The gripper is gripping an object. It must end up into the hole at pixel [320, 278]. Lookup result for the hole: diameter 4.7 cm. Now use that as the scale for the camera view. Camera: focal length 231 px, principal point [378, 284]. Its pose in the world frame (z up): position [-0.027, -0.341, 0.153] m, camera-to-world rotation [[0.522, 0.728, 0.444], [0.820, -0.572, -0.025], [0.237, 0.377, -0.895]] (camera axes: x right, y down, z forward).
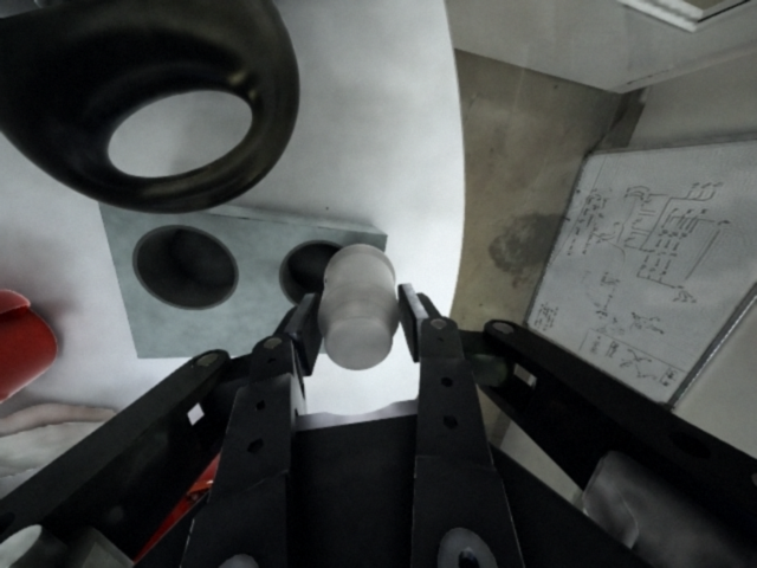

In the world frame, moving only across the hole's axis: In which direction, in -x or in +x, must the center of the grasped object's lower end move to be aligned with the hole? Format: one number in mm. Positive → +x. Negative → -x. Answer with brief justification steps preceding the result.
Move right ≈ -25.2 mm, along [0.39, 0.92, 0.00]
Move away from the camera ≈ -4.0 mm, along [0.92, -0.39, 0.00]
x: -25.2 × 0.39 + -4.0 × 0.92 = -13.5 mm
Answer: -13.5
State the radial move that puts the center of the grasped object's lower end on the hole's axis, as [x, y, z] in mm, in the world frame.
[-13.6, -21.6, 0.0]
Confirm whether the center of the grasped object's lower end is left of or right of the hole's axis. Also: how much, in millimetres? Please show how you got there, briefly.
Leading end at [360, 277], hole at [320, 278]
Gap along the axis ≈ 5.3 mm
Pushed straight in, it lands at [359, 275]
Its miss has a component of 38.2 px right
Scale that way ≈ 1.51 px/mm
Offset = 38.2 / 1.51 = 25.3 mm
Answer: Right, 25.3 mm
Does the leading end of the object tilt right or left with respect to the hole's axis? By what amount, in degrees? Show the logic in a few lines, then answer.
Leading end at [360, 277]
50 mm back along its center line: [361, 317]
If it were straight, that would be at [378, 315]
The difference has a component of 17.0 px left
At about 2.16 px/mm, that's 17.0 / 2.16 = 7.9 mm
Its tail end leans asin(7.9 / 50) = 9° that way, so its leading end points right
Answer: Right, 9 degrees
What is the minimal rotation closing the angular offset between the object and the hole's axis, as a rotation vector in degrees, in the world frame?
[-8, 5, 0]
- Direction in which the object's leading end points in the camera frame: [-0.08, -0.39, 0.92]
